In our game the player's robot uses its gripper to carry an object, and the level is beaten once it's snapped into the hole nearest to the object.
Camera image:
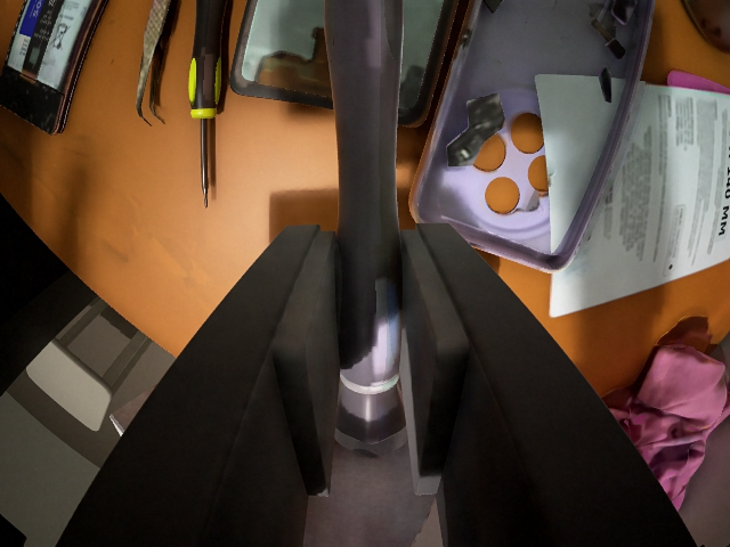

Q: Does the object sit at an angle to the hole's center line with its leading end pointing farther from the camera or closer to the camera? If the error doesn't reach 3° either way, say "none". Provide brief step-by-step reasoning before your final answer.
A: If it were straight, the object would be seen about 39° from end-on
It's seen about 41° from end-on
Its rear end leans 41 - 39 = 2° farther from the camera, so its leading end points closer to the camera
So: none

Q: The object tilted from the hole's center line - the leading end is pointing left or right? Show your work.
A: Leading end at [370, 418]
50 mm back along its center line: [367, 212]
If it were straight, that would be at [406, 217]
The difference has a component of 39.2 px left
At about 5.99 px/mm, that's 39.2 / 5.99 = 6.5 mm
Its rear end leans asin(6.5 / 50) = 7° that way, so its leading end points right
So: right

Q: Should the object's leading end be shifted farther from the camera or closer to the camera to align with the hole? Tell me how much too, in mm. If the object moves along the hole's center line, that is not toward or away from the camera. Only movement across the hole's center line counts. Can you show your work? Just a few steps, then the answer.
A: Leading end at [370, 418], hole at [370, 425]
Gap along the axis ≈ 3.5 mm
Pushed straight in, it lands at [368, 426]
Its miss has a component of 1.6 px closer to the camera
Scale that way ≈ 3.04 px/mm
Offset = 1.6 / 3.04 = 0.5 mm
So: farther, 0.5 mm
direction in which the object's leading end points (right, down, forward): [0.02, 0.91, 0.41]
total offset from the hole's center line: 0.6 mm
